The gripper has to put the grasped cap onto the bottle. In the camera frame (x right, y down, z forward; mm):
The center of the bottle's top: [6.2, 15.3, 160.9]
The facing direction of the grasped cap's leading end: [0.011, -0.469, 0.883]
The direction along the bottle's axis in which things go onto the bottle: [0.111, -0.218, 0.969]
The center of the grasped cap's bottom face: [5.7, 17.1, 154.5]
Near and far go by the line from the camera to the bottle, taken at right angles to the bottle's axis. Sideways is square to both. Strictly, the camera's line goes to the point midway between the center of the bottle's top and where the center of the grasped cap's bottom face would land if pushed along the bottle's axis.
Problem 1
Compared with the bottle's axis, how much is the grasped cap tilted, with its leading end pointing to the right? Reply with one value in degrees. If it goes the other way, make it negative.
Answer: -9

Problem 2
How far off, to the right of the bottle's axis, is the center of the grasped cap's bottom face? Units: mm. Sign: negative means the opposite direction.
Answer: 0.3

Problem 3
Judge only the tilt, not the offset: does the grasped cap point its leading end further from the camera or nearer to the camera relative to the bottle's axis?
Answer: Nearer
